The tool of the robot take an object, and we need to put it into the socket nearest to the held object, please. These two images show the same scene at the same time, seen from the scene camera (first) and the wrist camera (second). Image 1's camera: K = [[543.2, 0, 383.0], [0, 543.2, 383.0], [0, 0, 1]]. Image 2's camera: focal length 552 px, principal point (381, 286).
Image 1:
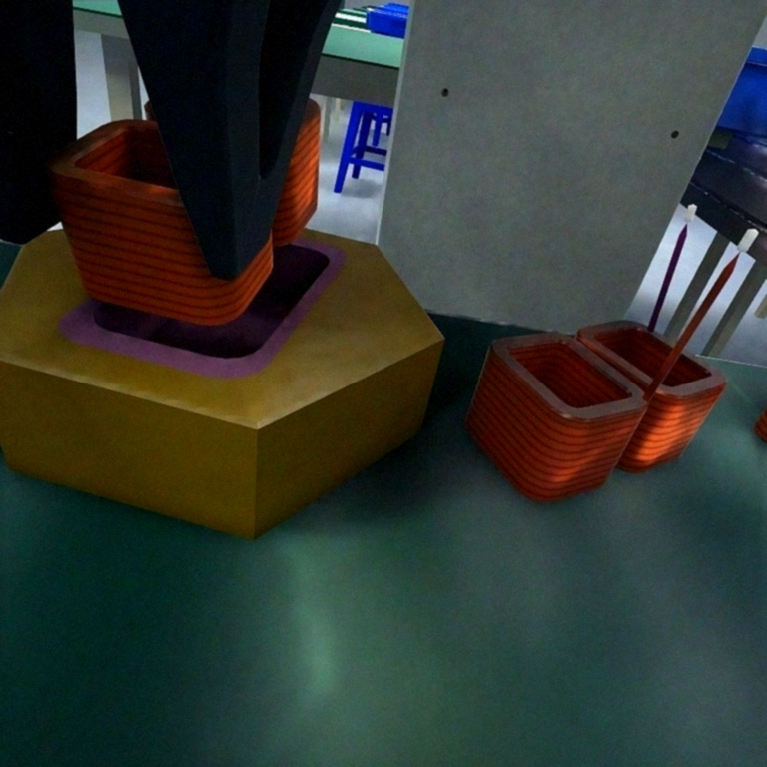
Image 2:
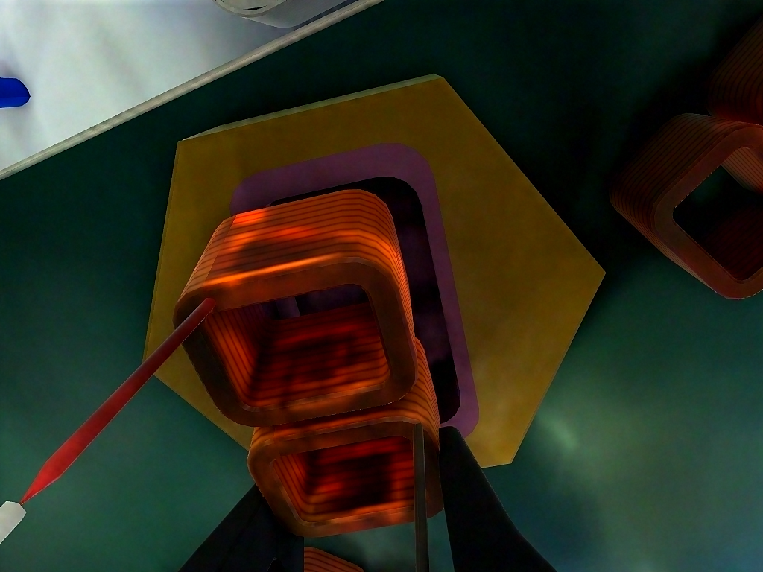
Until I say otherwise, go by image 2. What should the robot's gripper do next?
Swing the object's rear end 4° left and 9° toward the camera, pivoting on its leading end. Shift the object 4.8 mm right and 0.8 mm away from the camera. Then guide it straight in.
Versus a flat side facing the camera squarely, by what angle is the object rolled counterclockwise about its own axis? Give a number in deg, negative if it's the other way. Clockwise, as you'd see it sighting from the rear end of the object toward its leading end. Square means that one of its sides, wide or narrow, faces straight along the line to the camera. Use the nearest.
20
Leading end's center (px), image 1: (215, 240)
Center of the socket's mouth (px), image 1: (229, 282)
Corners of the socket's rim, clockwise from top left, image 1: (74, 321), (218, 226), (336, 254), (245, 366)
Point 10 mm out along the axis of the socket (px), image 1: (228, 236)
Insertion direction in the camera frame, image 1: [-0.16, 0.80, 0.57]
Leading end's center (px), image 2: (335, 332)
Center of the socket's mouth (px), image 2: (363, 322)
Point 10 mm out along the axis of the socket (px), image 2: (360, 347)
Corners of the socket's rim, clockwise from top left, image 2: (243, 207), (413, 168), (465, 420), (322, 446)
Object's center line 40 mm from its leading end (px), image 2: (318, 533)
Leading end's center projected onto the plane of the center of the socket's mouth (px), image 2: (339, 314)
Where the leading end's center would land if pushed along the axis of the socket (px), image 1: (216, 272)
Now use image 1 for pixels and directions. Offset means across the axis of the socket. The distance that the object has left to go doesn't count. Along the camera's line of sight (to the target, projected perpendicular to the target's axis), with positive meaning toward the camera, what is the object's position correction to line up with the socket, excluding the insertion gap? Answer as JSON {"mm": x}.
{"mm": 4.1}
